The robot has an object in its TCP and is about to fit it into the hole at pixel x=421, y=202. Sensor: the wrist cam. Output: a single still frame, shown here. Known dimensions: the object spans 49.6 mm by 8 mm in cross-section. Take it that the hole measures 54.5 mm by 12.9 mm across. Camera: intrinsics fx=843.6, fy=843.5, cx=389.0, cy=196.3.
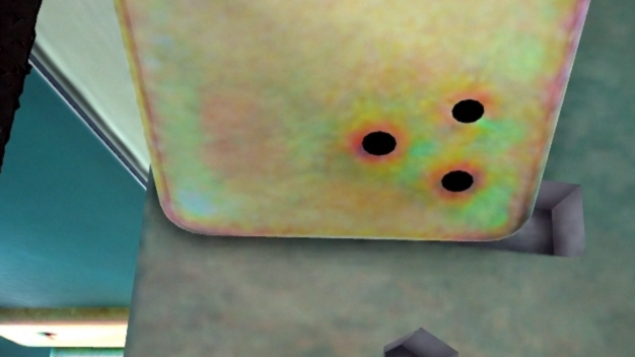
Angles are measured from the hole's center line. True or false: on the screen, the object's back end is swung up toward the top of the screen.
True
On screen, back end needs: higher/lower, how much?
Lower, 19°
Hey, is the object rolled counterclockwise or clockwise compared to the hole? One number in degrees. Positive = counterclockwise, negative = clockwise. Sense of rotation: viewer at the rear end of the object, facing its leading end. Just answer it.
-1
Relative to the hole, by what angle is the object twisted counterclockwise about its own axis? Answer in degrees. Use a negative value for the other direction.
-1
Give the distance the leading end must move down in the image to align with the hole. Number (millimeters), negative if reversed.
-6.9
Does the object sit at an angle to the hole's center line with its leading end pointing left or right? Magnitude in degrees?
11° right
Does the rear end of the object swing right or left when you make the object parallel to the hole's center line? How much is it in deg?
11° right
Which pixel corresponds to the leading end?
(347, 221)
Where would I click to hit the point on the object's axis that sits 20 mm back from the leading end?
(349, 117)
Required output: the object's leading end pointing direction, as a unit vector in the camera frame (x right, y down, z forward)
[-0.05, 0.66, 0.75]
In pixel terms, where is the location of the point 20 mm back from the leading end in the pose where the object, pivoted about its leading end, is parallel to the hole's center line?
(382, 163)
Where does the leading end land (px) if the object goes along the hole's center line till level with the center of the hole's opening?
(338, 238)
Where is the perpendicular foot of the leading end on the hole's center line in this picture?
(435, 185)
